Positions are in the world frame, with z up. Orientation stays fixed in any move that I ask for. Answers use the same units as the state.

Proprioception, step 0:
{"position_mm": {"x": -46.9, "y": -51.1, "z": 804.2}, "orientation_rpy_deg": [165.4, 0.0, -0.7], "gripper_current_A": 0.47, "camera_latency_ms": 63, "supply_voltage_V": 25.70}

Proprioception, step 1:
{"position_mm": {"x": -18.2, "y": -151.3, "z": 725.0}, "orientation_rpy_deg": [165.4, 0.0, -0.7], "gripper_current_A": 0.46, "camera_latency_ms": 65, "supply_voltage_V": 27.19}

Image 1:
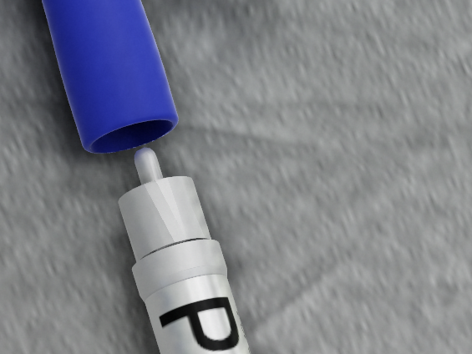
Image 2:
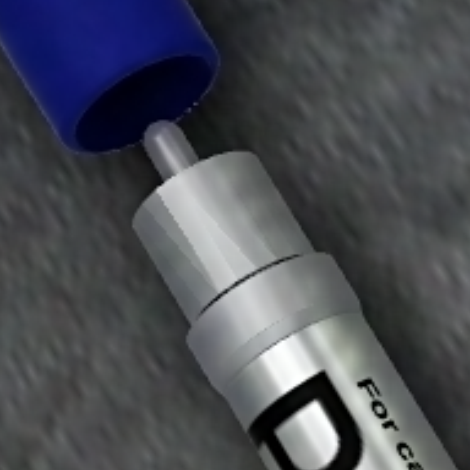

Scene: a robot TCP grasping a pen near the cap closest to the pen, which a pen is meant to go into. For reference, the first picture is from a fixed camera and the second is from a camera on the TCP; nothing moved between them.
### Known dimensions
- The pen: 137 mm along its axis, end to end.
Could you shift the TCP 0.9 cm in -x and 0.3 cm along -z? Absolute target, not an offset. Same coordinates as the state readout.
{"x": -27.2, "y": -151.3, "z": 722.0}
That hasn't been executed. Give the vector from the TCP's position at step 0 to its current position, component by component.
{"x": 28.7, "y": -100.2, "z": -79.2}
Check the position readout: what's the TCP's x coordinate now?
-18.2 mm
